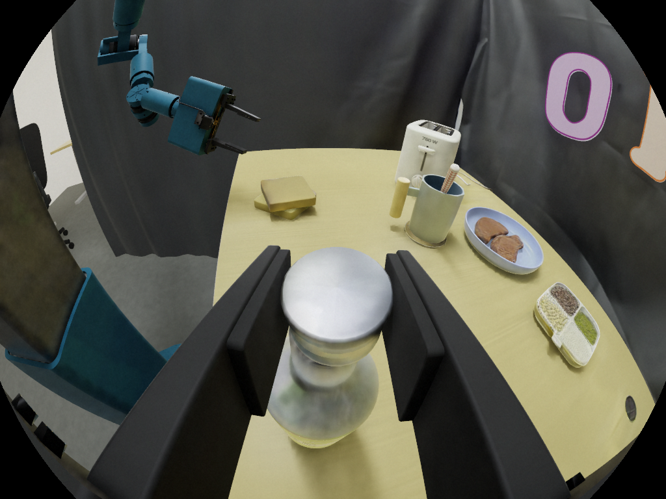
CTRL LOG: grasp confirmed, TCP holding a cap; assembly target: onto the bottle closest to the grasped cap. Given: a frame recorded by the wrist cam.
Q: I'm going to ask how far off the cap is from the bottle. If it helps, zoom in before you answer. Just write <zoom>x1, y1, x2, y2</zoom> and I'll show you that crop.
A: <zoom>210, 250, 400, 440</zoom>
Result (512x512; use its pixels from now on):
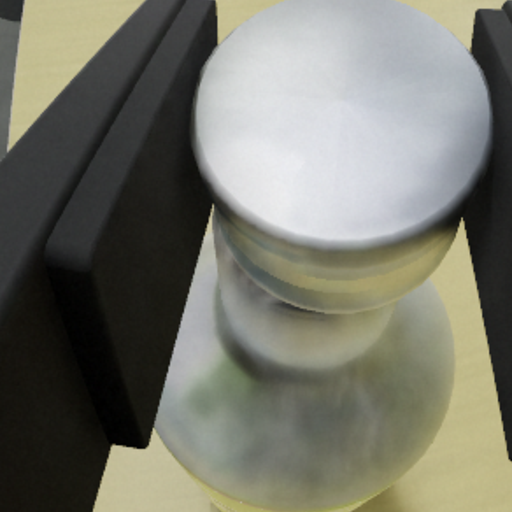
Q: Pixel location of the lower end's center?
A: (338,200)
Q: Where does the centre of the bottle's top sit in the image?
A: (317,220)
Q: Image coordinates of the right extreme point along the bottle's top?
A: (422,235)
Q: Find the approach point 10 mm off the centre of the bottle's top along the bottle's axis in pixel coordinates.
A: (323,178)
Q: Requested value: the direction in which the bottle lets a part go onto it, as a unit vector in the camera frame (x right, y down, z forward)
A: [-0.09, 0.75, 0.66]
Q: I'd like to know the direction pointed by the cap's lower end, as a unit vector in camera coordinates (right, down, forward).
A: [-0.01, 0.66, 0.75]
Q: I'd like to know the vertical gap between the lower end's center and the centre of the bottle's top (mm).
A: 6.6 mm
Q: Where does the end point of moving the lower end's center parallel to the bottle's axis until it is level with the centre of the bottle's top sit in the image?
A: (333,226)
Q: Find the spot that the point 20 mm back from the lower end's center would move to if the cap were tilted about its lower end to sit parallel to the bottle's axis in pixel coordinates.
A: (357,93)
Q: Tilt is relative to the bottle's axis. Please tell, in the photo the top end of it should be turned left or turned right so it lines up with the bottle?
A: right
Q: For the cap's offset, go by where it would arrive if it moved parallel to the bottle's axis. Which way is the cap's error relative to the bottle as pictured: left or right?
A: Right
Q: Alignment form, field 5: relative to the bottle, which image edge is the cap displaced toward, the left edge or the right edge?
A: Right edge
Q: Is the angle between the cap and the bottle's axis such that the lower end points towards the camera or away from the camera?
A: away
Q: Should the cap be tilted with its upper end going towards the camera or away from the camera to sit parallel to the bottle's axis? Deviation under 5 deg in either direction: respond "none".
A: away
